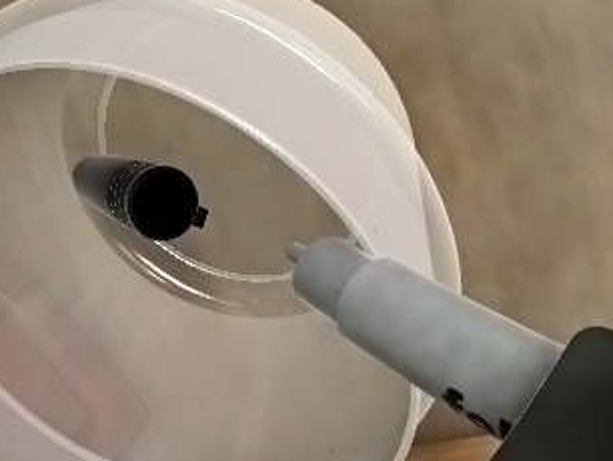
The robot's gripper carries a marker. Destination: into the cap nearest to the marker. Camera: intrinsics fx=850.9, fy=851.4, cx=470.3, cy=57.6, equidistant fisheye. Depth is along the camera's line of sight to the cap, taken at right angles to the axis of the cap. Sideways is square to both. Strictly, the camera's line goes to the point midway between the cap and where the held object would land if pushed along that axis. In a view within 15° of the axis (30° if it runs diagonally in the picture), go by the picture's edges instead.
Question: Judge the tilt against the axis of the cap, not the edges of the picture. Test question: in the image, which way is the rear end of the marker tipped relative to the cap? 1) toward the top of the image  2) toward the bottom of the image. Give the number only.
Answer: 2
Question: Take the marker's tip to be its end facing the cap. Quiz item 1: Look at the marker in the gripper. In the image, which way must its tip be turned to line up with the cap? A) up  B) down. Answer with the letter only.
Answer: B
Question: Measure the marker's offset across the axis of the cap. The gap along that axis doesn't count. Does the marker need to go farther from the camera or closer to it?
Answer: Closer to the camera, by 5 mm.
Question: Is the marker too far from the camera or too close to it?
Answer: Too far from the camera, by 5 mm.
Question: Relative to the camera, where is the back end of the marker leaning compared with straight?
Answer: Away from the camera
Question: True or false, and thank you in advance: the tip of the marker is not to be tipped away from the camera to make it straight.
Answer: False
